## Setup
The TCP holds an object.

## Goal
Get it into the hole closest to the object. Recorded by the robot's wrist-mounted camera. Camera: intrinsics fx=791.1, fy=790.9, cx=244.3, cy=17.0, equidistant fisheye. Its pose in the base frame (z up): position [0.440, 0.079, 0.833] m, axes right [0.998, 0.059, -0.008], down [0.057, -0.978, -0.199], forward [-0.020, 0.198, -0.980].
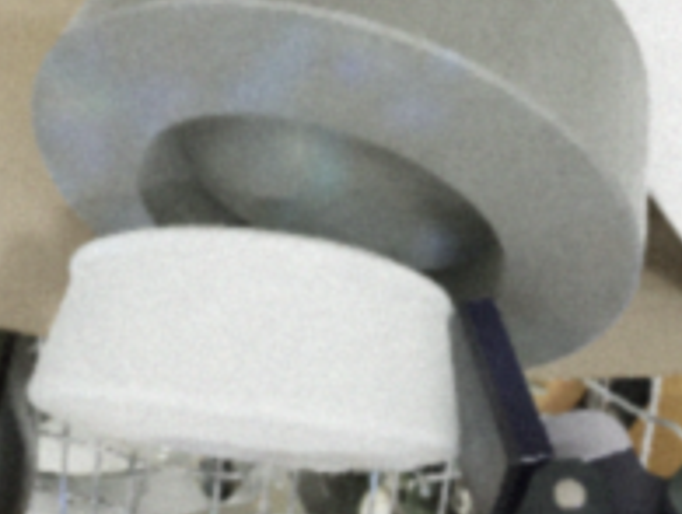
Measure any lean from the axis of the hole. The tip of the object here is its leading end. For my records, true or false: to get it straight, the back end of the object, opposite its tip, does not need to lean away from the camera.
True
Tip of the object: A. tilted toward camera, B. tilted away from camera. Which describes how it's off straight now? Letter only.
A
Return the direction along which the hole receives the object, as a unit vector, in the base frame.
[0.30, 0.80, -0.52]
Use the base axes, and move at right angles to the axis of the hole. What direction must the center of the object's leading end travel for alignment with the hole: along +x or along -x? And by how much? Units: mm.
+x, 5.4 mm
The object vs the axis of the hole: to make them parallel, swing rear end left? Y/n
yes
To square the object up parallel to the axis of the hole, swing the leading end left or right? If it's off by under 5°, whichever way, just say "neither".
right
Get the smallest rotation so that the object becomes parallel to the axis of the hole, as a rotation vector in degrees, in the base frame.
[-7, -5, -12]
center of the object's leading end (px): (261, 291)
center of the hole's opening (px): (313, 243)
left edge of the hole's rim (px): (135, 173)
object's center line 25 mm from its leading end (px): (242, 425)
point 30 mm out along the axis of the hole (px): (258, 385)
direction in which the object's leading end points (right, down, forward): [0.13, -0.79, 0.59]
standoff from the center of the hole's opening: 13.0 mm
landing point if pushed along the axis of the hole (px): (285, 233)
